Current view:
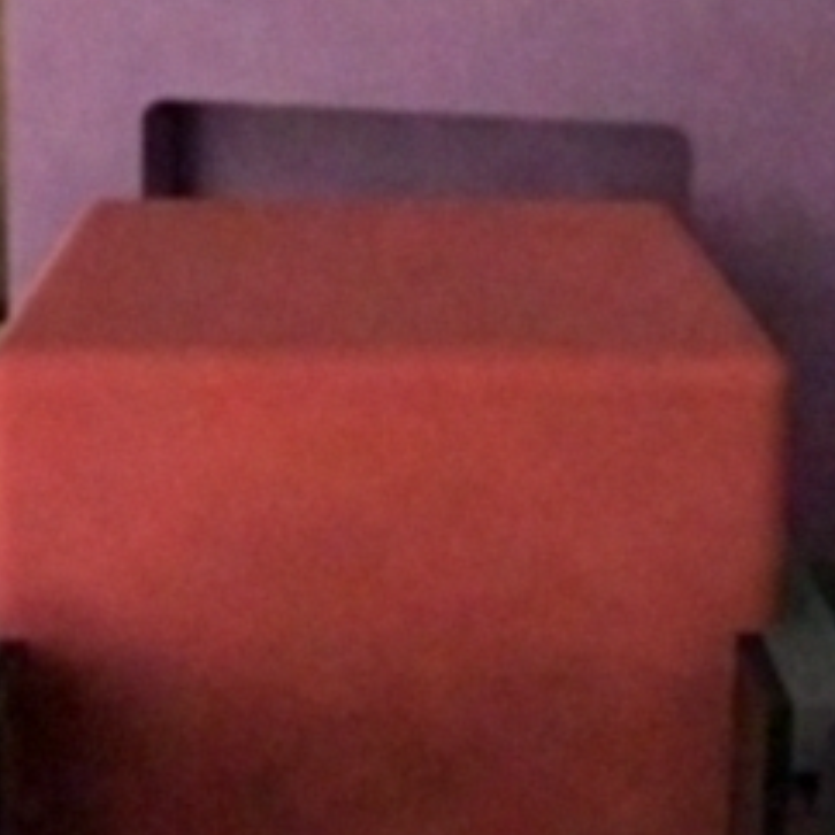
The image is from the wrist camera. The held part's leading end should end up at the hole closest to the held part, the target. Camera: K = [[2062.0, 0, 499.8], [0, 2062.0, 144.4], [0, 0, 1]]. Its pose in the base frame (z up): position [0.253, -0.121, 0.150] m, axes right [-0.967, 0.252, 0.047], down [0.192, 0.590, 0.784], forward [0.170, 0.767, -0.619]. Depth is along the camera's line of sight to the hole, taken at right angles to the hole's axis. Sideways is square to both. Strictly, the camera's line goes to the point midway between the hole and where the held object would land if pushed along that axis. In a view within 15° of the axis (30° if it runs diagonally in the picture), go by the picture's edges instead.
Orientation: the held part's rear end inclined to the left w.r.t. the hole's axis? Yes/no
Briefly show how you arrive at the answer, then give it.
Leading end at [376, 483]
50 mm back along its center line: [383, 753]
If it were straight, that would be at [222, 760]
The difference has a component of 136.2 px to the right
At about 16.04 px/mm, that's 136.2 / 16.04 = 8.5 mm
Its rear end leans asin(8.5 / 50) = 10° that way, so its leading end points to the left
Answer: No

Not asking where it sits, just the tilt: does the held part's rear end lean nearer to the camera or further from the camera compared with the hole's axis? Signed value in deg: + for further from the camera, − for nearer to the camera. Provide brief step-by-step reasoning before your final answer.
Leading end at [376, 483]
50 mm back along its center line: [383, 753]
If it were straight, that would be at [222, 760]
The difference has a component of 78.4 px nearer to the camera
At about 14.48 px/mm, that's 78.4 / 14.48 = 5.4 mm
Its rear end leans asin(5.4 / 50) = 6° that way, so its leading end points further from the camera
Answer: -6

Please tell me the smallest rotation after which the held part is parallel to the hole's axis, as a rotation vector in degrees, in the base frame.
[2, 9, 8]

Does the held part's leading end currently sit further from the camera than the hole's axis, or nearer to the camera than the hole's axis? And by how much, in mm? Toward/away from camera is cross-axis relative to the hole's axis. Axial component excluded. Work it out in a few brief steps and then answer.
Leading end at [376, 483], hole at [406, 384]
Gap along the axis ≈ 15.6 mm
Pushed straight in, it lands at [408, 425]
Its miss has a component of 34.8 px further from the camera
Scale that way ≈ 10.11 px/mm
Offset = 34.8 / 10.11 = 3.4 mm
Answer: 3.4 mm further

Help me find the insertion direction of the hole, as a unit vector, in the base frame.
[0.00, 0.67, -0.74]

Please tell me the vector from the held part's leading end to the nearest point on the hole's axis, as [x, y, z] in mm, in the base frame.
[-0.7, -3.0, -2.7]

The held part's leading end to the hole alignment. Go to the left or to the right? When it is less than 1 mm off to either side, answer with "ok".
Left

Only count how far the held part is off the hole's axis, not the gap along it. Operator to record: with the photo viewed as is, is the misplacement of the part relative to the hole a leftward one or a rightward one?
Rightward

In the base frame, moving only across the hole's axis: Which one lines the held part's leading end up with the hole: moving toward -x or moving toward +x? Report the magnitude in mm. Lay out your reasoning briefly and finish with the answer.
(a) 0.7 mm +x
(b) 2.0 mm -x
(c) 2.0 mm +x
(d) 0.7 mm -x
Move to the right ≈ -2.1 mm, along [-0.75, 0.49, 0.45]
Move further from the camera ≈ -3.4 mm, along [0.67, 0.55, 0.50]
x: -2.1 × -0.75 + -3.4 × 0.67 = -0.7 mm
Answer: d

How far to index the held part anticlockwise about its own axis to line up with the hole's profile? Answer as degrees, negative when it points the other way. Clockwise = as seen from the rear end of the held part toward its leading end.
0
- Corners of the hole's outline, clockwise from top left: [140, 96], [693, 124], [668, 666], [143, 622]
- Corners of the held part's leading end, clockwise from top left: [81, 195], [671, 199], [652, 752], [90, 759]
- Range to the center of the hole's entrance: 19.4 cm
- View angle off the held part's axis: 19 deg
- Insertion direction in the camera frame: [0.13, -0.19, 0.97]
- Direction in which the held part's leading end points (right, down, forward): [-0.07, -0.18, 0.98]
